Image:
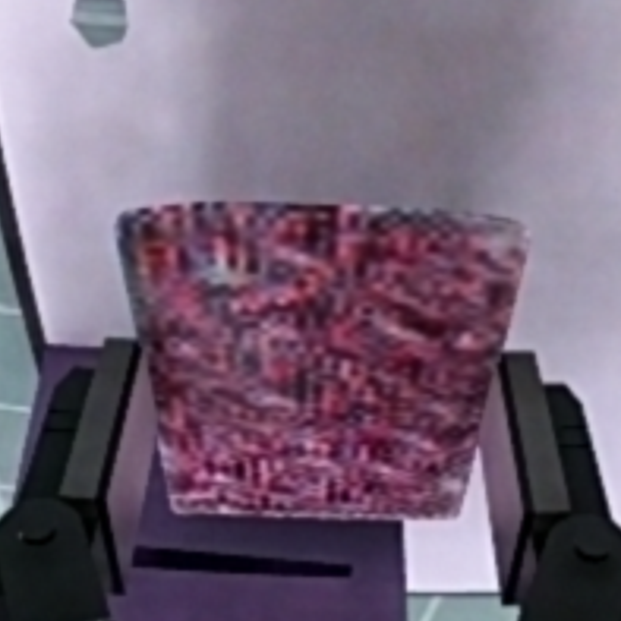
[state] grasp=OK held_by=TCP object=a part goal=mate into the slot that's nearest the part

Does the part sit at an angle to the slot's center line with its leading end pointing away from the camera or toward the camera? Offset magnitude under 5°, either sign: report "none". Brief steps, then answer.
If it were straight, the part would be seen about 28° from end-on
It's seen about 28° from end-on
Its back end leans 28 - 28 = 0°
So: none

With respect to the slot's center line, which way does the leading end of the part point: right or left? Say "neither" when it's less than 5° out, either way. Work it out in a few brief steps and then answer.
Leading end at [315, 516]
50 mm back along its center line: [318, 371]
If it were straight, that would be at [322, 371]
The difference has a component of 4.1 px left
At about 6.25 px/mm, that's 4.1 / 6.25 = 0.7 mm
Its back end leans asin(0.7 / 50) = 1° that way, so its leading end points right
So: neither

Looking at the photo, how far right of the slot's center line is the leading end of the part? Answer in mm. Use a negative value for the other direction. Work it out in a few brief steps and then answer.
Leading end at [315, 516], slot at [209, 561]
Gap along the axis ≈ 19.2 mm
Pushed straight in, it lands at [313, 557]
Its miss has a component of 104.4 px right
Scale that way ≈ 4.69 px/mm
Offset = 104.4 / 4.69 = 22.3 mm
So: 22.3

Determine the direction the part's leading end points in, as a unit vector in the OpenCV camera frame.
[-0.06, 0.76, 0.65]

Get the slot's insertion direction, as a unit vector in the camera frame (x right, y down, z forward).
[-0.07, 0.76, 0.65]
